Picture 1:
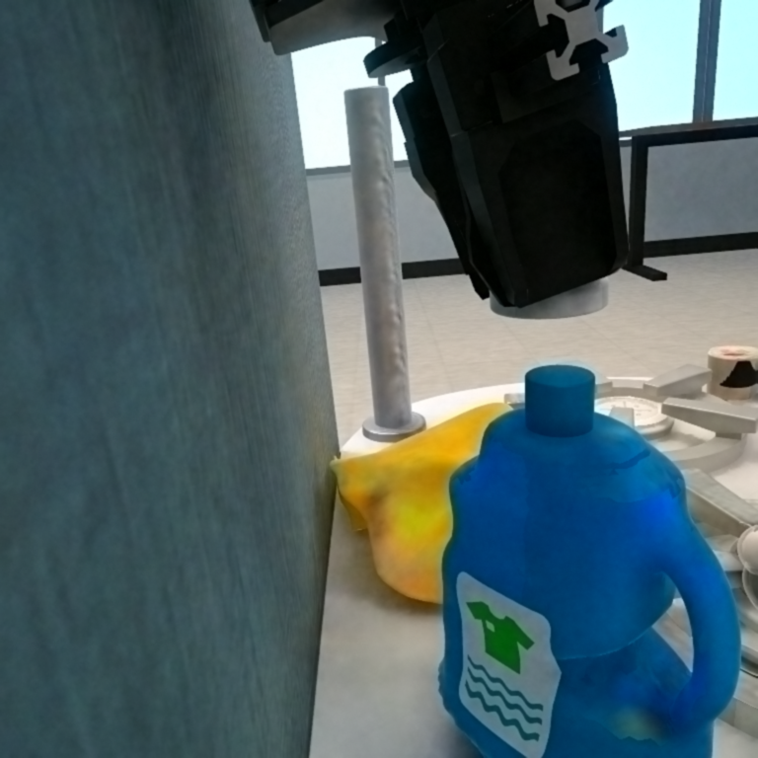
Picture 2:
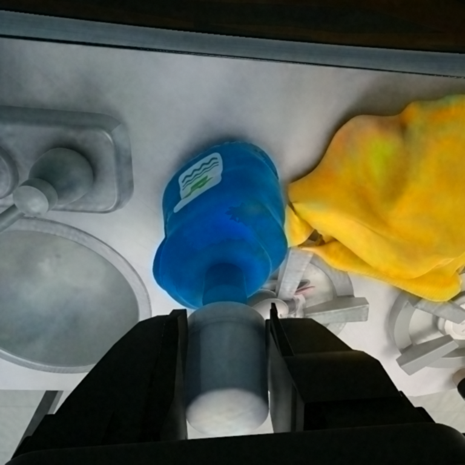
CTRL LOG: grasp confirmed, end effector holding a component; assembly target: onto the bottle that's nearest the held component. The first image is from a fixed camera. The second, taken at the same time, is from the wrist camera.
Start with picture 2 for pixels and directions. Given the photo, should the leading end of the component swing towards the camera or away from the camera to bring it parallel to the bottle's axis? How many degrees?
Towards, 1°
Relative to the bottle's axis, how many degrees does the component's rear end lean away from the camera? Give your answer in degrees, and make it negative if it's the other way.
-1
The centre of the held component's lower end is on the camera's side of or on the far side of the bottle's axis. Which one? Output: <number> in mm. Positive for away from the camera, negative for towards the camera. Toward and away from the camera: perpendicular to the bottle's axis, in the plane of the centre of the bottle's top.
-3
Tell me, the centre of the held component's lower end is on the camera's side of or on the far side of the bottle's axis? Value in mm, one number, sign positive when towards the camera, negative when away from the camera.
3
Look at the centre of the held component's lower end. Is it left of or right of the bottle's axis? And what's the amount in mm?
0 mm
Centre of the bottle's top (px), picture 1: (559, 374)
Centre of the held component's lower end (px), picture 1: (548, 306)
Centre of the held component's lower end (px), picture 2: (225, 333)
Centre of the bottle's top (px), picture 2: (224, 302)
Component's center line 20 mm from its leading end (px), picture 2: (226, 398)
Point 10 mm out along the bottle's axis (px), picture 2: (225, 324)
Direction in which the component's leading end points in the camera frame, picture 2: [-0.04, -0.48, 0.88]
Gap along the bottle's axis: 16 mm
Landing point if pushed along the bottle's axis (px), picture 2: (224, 296)
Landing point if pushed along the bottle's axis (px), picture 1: (548, 375)
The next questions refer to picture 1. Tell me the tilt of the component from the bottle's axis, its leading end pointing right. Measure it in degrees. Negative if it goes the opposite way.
1
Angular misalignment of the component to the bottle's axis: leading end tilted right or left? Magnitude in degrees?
Right, 1°
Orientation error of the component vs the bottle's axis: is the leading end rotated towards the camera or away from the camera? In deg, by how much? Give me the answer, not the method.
0°
